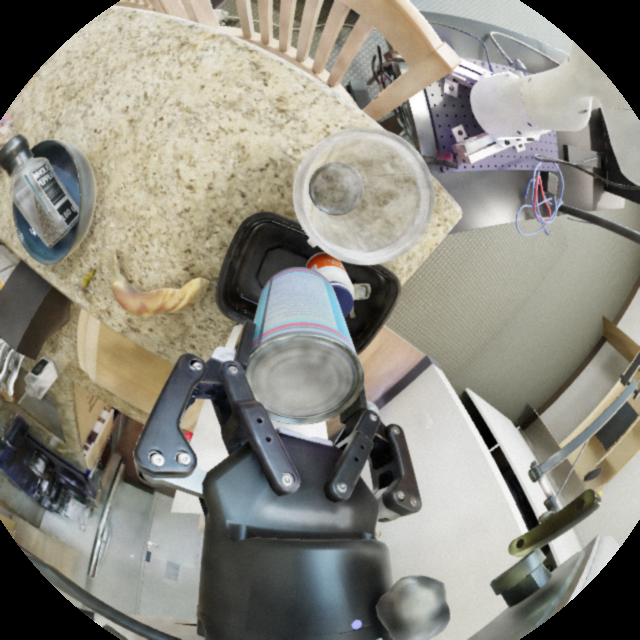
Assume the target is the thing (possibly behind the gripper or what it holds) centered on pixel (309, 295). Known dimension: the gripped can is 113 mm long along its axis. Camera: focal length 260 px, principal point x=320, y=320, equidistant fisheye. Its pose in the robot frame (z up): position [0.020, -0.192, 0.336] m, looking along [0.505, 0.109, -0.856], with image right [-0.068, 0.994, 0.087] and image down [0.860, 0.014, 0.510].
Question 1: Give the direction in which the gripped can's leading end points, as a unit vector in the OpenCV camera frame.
[-0.09, -0.50, 0.86]

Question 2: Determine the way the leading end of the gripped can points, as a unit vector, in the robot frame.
[0.01, -0.01, -1.00]

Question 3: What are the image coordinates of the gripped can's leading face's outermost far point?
x=301, y=333

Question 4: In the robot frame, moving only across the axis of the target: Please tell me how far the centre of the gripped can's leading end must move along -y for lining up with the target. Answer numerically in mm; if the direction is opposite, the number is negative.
-16

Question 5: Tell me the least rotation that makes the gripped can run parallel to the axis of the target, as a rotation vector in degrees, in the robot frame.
[0, 1, 0]

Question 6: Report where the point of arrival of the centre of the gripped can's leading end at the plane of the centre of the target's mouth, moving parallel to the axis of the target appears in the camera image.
x=297, y=275

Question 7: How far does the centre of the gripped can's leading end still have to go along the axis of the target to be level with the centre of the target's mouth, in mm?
Can't tell exactly from this far: roughly 64 to 97 mm. A closer look would help.

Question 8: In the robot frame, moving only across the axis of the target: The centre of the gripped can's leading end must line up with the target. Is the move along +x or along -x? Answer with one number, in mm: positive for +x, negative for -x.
26

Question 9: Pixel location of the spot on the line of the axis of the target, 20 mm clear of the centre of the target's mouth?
x=310, y=303

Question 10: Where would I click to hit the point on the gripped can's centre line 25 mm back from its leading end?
x=298, y=315

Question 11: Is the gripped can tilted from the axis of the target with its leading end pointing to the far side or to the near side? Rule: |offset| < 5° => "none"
none

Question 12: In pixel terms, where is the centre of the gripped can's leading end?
x=298, y=302

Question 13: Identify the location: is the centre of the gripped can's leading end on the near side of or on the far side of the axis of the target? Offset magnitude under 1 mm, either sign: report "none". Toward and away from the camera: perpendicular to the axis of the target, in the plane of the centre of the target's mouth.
Near side

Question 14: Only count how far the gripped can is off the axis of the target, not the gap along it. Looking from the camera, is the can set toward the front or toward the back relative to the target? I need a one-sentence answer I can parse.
It is set toward the front.

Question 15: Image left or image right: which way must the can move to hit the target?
Image right

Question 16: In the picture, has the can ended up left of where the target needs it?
Yes

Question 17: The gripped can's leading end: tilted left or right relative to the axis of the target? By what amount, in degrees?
0°
